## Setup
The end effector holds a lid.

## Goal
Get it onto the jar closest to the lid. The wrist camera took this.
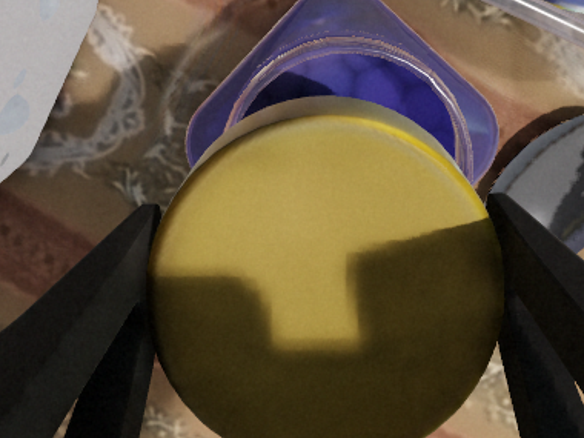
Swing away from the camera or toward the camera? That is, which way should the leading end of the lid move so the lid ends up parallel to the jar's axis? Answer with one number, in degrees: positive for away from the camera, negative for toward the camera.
1
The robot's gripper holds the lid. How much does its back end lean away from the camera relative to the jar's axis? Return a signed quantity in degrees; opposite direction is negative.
1
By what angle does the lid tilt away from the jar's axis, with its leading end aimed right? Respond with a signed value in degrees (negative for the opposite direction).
0
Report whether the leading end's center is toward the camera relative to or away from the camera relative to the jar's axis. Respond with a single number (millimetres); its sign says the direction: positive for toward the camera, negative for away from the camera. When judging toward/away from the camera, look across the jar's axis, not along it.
-10.0
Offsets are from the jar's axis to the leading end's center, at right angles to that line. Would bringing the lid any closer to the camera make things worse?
No
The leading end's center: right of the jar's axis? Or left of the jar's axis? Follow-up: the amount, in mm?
left, 5.2 mm
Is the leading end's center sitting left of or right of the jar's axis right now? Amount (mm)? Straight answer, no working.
left, 5.2 mm
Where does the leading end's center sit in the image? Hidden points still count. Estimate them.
[326, 250]
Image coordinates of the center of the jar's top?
[347, 171]
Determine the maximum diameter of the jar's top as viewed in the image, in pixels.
254 px
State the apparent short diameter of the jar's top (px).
246 px
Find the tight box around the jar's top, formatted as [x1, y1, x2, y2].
[220, 45, 473, 295]
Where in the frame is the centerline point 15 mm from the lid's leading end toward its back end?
[326, 294]
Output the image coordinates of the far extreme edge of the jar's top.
[356, 296]
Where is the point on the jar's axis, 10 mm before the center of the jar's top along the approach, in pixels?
[350, 187]
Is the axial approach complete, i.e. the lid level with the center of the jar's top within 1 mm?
no
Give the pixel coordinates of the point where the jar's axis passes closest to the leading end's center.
[350, 194]
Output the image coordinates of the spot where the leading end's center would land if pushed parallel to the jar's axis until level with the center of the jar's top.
[325, 221]
